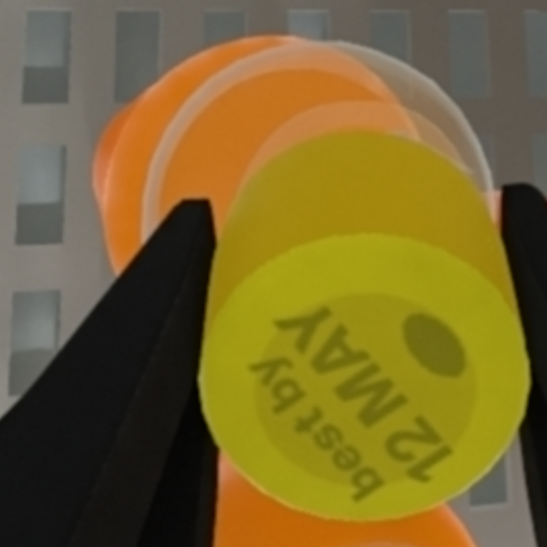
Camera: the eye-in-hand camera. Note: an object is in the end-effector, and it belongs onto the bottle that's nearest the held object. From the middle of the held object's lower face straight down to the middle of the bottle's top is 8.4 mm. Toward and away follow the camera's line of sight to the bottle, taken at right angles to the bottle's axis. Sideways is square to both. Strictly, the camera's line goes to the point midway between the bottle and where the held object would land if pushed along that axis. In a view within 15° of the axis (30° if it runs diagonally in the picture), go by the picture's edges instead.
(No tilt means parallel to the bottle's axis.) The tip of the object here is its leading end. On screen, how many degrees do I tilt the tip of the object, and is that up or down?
30°, down
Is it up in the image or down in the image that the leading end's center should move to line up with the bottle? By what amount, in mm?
2.7 mm up
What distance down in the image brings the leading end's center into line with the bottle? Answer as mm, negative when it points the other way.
-2.7
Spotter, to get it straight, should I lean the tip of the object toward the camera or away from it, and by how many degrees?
Toward the camera, 2°
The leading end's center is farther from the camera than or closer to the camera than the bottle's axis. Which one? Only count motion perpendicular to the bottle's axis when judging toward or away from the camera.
Closer
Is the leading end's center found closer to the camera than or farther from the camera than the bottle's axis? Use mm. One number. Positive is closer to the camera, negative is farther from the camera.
6.1
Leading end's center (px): (358,258)
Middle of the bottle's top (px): (398,244)
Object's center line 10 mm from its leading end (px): (361,323)
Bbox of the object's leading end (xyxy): [218, 129, 498, 380]
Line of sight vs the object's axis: 33 deg
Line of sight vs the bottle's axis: 18 deg
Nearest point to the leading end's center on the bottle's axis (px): (422,252)
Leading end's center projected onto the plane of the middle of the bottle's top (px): (338,249)
